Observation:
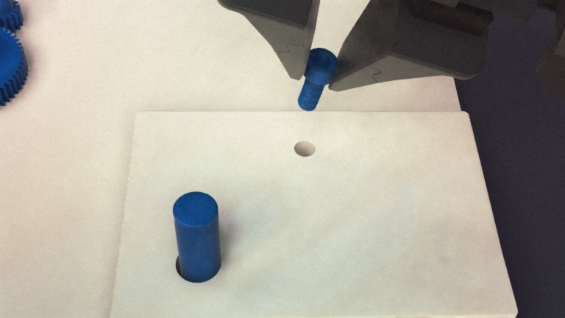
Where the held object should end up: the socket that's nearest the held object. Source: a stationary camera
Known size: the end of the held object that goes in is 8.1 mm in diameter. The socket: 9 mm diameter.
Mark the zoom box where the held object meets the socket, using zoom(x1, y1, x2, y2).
zoom(230, 20, 390, 180)
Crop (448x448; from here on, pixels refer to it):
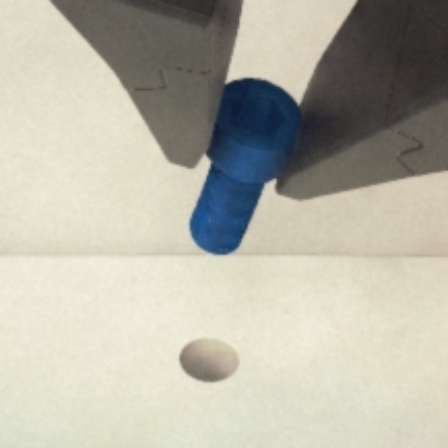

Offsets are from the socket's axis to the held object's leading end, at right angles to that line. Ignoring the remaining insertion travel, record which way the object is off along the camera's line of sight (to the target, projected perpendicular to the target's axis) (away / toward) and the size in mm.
Toward, 1.3 mm

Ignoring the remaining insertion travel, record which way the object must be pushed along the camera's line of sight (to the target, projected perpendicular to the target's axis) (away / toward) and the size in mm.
Away, 1.3 mm

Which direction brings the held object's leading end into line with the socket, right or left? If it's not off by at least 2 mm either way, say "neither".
neither

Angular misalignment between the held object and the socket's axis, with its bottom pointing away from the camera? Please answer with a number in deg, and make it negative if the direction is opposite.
8

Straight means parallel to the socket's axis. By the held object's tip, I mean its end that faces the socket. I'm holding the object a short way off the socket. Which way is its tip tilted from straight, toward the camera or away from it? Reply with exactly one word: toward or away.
away

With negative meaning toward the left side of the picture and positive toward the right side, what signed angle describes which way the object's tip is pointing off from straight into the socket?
-9°

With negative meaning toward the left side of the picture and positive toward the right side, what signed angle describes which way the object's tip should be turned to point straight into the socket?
+9°

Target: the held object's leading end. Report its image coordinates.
[215, 232]

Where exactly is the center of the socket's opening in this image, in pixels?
[209, 359]

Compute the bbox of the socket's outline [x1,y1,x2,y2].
[181, 337, 238, 380]

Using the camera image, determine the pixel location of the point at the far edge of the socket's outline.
[211, 337]

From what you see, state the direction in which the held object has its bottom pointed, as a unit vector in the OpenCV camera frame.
[-0.18, 0.52, 0.83]

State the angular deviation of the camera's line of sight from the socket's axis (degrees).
41

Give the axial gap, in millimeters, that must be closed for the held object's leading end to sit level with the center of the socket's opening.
29.2 mm

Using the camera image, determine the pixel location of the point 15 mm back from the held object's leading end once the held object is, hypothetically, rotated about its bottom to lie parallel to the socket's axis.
[221, 157]

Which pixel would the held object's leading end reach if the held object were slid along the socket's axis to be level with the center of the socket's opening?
[203, 365]
